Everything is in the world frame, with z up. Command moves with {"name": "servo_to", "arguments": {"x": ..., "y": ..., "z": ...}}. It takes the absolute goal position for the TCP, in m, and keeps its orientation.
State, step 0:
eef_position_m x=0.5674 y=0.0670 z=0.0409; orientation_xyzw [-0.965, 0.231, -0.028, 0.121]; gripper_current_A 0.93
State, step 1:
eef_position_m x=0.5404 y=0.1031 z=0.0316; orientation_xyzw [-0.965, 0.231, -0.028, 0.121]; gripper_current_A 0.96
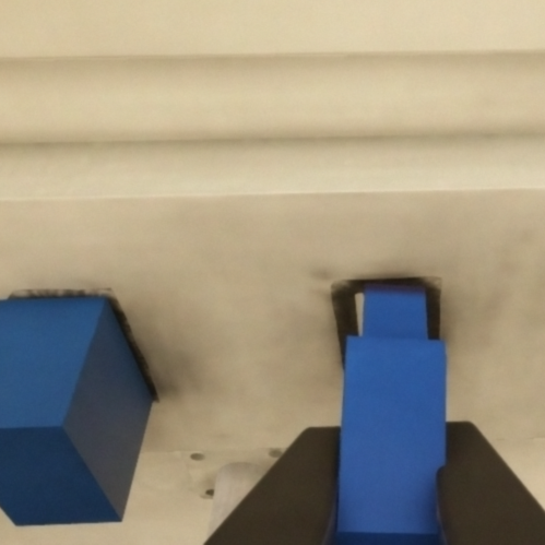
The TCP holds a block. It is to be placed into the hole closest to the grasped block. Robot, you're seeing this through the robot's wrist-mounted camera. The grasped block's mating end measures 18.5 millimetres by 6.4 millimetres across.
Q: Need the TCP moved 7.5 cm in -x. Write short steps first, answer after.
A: Now at x=0.5404 y=0.1031 z=0.0316
Move by x=-0.0750 y=0.0000 z=0.0000
x: 0.5404 - 0.0750 = 0.4654
y: 0.1031 + 0.0000 = 0.1031
z: 0.0316 + 0.0000 = 0.0316
Answer: {"name": "servo_to", "arguments": {"x": 0.4654, "y": 0.1031, "z": 0.0316}}

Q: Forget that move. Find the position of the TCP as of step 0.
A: x=0.5674 y=0.0670 z=0.0409

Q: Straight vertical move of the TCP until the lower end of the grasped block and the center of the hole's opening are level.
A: {"name": "servo_to", "arguments": {"x": 0.5404, "y": 0.1031, "z": 0.0274}}
